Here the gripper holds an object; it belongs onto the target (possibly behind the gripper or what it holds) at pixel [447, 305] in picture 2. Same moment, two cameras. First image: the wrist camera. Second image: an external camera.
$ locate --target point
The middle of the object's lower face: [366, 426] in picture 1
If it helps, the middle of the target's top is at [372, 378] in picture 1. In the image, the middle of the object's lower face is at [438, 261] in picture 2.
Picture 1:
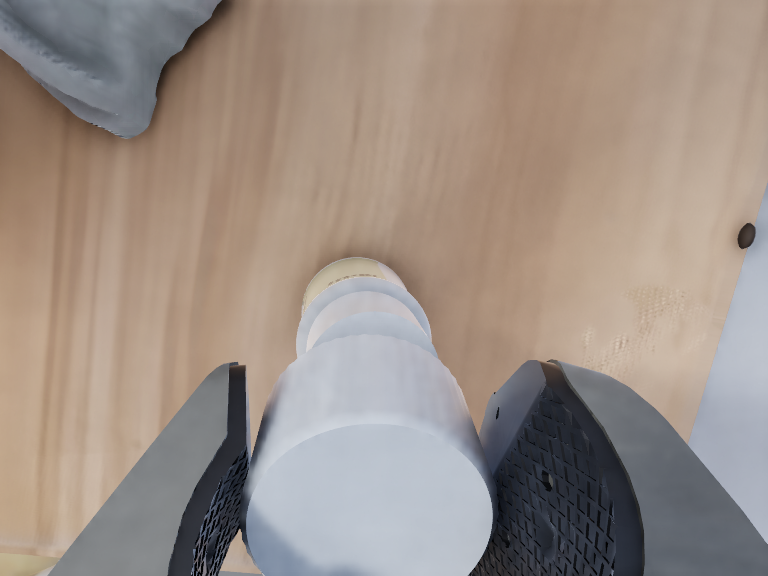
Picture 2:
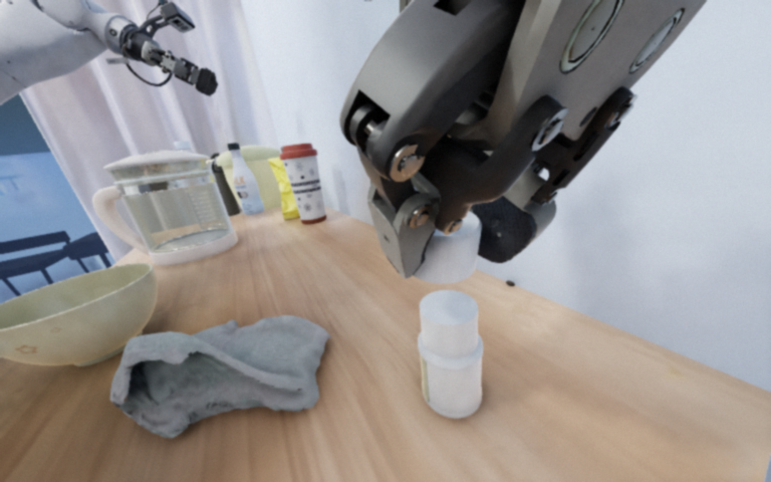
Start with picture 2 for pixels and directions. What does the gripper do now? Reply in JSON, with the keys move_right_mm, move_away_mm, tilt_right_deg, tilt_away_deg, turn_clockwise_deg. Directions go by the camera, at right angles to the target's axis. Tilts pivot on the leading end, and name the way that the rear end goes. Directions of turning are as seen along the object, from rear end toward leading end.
{"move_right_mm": 3.9, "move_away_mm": 1.8, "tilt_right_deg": -5, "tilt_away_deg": 8, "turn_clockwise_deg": 0}
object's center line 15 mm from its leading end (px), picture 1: [368, 483]
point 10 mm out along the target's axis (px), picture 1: [377, 394]
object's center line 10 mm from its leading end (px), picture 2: [439, 244]
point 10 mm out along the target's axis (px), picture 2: [447, 290]
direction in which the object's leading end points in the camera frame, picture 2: [0.06, 0.87, 0.49]
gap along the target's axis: 29 mm
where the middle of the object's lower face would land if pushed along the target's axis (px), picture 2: [440, 307]
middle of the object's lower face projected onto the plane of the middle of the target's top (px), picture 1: [356, 370]
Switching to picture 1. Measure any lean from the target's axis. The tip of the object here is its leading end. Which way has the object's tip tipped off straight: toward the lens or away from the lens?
Toward the lens, by 8°.
